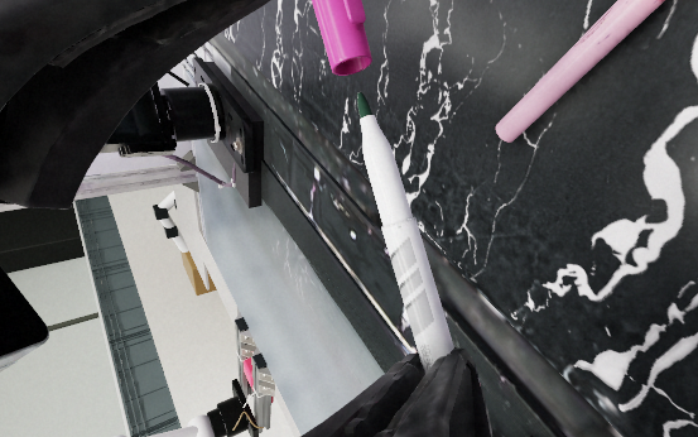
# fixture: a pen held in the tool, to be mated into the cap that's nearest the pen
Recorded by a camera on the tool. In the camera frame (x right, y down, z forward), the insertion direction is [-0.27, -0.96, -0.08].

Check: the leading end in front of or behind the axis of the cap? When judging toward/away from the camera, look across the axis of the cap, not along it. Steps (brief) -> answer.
Leading end at (359, 92), cap at (352, 66)
Gap along the axis ≈ 5.7 mm
Pushed straight in, it lands at (353, 70)
Its miss has a component of 4.9 px away from the viewer
Scale that way ≈ 1.47 px/mm
Offset = 4.9 / 1.47 = 3.3 mm
=> Behind
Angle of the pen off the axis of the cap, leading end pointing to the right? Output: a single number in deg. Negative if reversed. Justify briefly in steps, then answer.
Leading end at (359, 92)
50 mm back along its center line: (412, 269)
If it were straight, that would be at (408, 271)
The difference has a component of 4.4 px to the right
At about 3.59 px/mm, that's 4.4 / 3.59 = 1.2 mm
Its rear end leans asin(1.2 / 50) = 1° that way, so its leading end points to the left
=> -1
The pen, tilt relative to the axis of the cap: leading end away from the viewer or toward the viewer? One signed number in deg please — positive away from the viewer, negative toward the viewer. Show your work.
If it were straight, the pen would be seen about 73° from end-on
It's seen about 74° from end-on
Its rear end leans 74 - 73 = 1° away from the viewer, so its leading end points toward the viewer
=> -1
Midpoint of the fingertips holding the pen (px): (430, 346)
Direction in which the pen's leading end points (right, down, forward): [-0.29, -0.95, -0.10]
